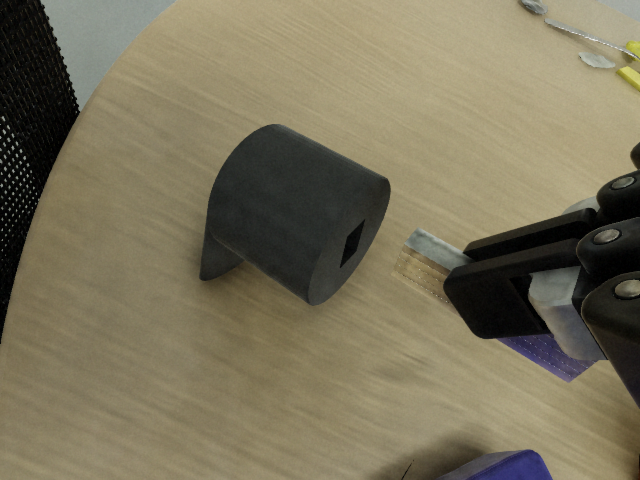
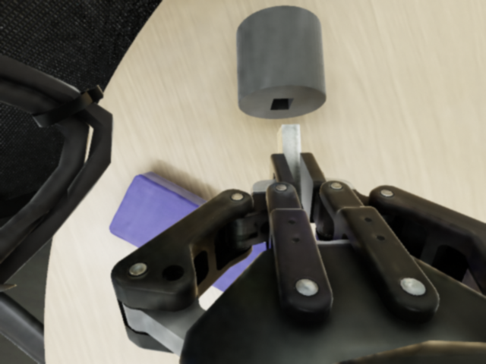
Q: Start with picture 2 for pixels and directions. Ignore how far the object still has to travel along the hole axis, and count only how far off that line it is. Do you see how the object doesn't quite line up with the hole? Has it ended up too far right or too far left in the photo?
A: It's ended up too far right.
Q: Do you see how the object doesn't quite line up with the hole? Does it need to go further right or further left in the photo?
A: It needs to go further left.
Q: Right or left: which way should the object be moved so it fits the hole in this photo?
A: left
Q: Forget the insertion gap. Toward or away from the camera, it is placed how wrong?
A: Too much toward the camera
